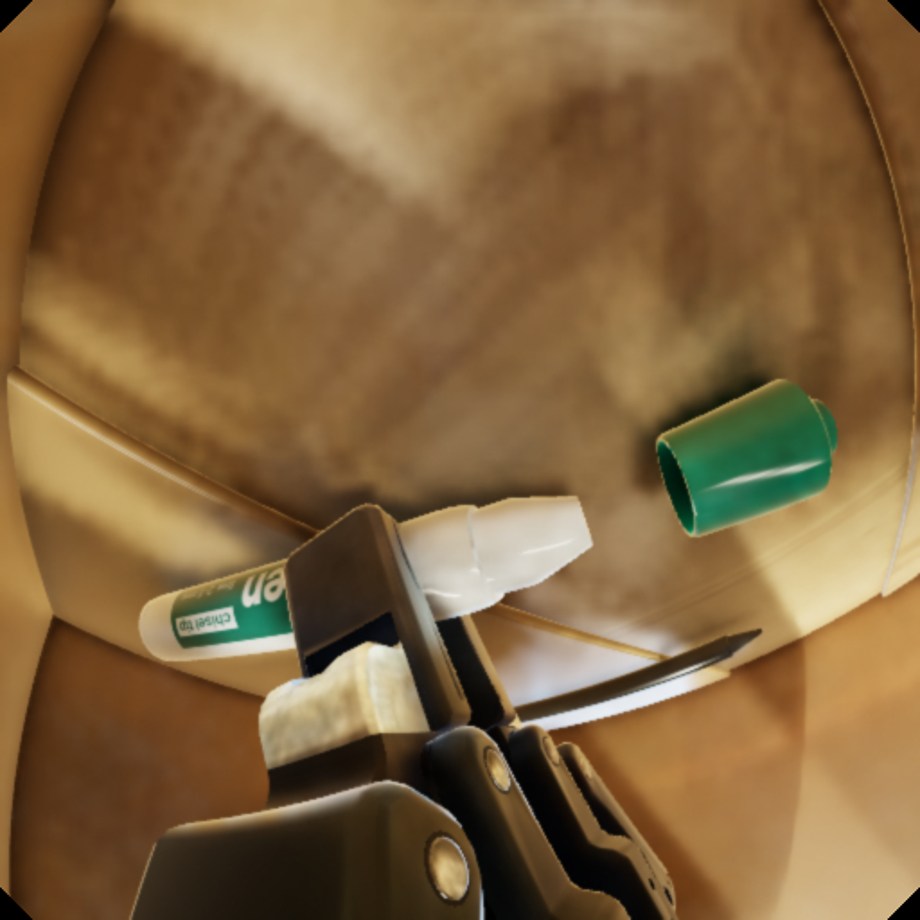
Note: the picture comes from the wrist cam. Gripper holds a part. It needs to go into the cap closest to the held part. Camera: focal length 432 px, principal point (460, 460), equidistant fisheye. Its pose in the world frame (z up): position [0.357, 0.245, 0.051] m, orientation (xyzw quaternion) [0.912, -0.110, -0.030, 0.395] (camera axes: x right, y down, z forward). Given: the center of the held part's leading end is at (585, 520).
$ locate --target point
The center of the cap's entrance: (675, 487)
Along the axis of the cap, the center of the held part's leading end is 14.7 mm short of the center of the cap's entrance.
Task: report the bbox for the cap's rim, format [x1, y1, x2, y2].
[657, 440, 694, 533]
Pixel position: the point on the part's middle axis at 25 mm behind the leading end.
(440, 566)
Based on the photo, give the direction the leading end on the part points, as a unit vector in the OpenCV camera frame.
[0.91, -0.33, -0.24]
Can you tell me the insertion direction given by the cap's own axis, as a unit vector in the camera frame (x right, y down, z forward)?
[0.91, -0.33, -0.24]
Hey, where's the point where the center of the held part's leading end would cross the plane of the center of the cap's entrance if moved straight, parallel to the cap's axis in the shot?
(672, 489)
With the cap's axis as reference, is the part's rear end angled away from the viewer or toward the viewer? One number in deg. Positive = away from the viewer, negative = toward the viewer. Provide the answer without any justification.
0
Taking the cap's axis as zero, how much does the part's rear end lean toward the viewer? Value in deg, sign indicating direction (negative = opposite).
0
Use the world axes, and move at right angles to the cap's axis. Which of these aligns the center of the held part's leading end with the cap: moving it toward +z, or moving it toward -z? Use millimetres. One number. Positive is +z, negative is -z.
1.5
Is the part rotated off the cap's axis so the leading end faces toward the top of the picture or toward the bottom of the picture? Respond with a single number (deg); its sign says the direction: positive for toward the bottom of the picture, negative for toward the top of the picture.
0
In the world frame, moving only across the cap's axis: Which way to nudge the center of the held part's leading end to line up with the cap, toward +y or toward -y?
+y
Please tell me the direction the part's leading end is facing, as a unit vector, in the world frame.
[0.98, 0.19, -0.05]
